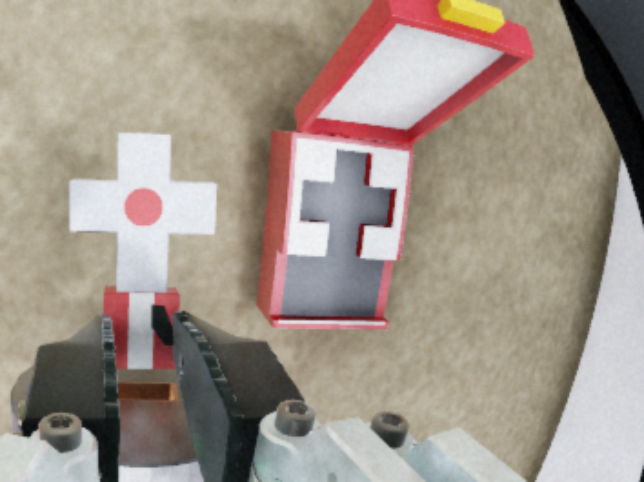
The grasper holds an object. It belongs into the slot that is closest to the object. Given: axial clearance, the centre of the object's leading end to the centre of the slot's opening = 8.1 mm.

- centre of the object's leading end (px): (139, 363)
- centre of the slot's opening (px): (136, 391)
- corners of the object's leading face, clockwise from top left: (103, 357), (173, 357), (176, 369), (102, 368)
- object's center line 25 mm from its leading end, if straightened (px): (144, 266)
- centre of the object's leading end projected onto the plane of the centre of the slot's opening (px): (137, 391)

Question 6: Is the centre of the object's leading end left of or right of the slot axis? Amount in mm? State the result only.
0 mm

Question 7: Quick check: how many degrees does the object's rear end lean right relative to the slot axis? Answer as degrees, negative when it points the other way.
-1

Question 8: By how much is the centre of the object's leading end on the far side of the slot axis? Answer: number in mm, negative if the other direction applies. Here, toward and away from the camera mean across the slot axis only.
0

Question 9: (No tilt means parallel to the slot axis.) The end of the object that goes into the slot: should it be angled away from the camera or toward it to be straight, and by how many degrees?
Away from the camera, 4°

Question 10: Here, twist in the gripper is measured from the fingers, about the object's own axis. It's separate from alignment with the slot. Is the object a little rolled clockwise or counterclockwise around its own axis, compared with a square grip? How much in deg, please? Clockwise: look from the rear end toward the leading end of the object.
1° clockwise
